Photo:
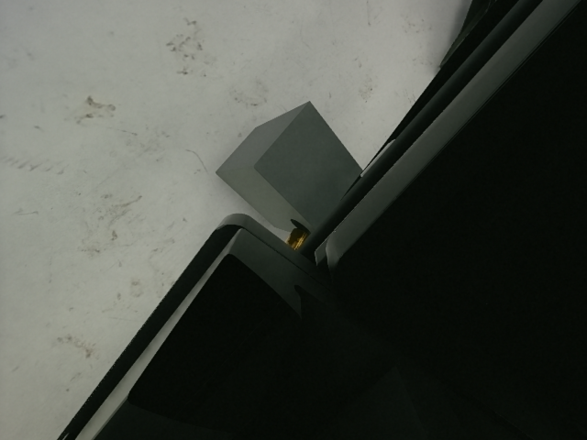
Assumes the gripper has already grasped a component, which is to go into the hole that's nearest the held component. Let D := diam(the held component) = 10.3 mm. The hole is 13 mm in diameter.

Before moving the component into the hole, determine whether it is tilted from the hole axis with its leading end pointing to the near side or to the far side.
Far side
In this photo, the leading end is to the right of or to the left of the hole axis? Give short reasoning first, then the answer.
Leading end at (302,234), hole at (300,227)
Gap along the axis ≈ 2.7 mm
Pushed straight in, it lands at (305,229)
Its miss has a component of 5.3 px right
Scale that way ≈ 2.03 px/mm
Offset = 5.3 / 2.03 = 2.6 mm
Answer: Right
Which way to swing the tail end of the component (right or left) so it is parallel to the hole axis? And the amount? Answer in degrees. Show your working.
Leading end at (302,234)
10 mm back along its center line: (292,250)
If it were straight, that would be at (290,250)
The difference has a component of 2.0 px right
At about 2.11 px/mm, that's 2.0 / 2.11 = 0.9 mm
Its tail end leans asin(0.9 / 10) = 5° that way, so its leading end points left
Answer: Left, 5°
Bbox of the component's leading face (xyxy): [293, 227, 311, 240]
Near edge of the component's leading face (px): (305,230)
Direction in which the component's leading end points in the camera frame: [0.47, -0.75, 0.46]
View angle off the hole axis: 77°
